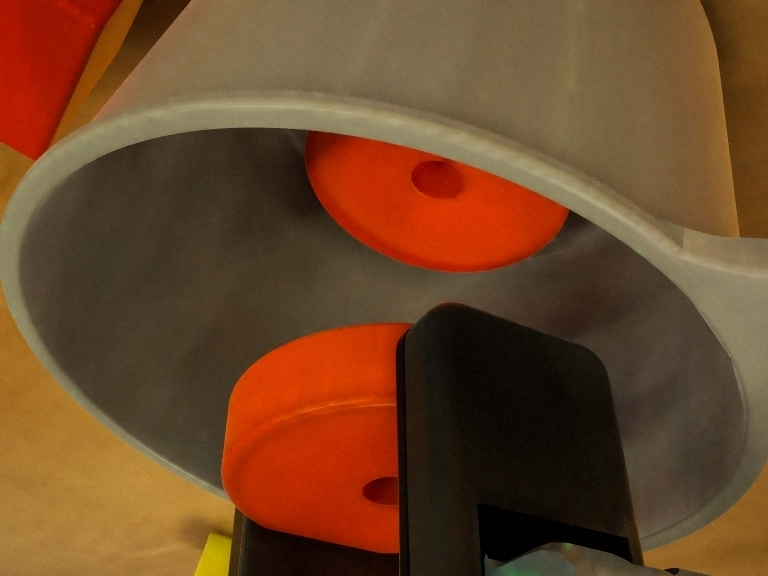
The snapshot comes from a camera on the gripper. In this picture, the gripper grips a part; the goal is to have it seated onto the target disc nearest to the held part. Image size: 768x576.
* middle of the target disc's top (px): (433, 186)
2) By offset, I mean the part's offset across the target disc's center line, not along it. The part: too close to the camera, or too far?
Too far
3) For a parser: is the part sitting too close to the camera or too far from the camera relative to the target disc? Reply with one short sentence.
It is too far from the camera.
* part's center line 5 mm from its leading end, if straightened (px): (381, 448)
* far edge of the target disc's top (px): (411, 268)
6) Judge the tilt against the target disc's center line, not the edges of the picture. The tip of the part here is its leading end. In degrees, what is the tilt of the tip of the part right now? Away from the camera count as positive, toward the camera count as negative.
+2°
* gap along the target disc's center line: 34 mm
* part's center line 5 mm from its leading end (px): (391, 449)
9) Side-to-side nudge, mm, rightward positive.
-2 mm
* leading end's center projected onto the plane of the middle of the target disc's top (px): (448, 201)
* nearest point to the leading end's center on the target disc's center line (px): (373, 396)
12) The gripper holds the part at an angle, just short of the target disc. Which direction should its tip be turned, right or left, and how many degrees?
Right, 14 degrees
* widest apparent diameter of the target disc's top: 274 px
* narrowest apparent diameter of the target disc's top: 191 px
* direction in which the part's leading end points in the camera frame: [0.00, -0.79, 0.62]
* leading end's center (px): (391, 411)
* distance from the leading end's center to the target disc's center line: 3 mm
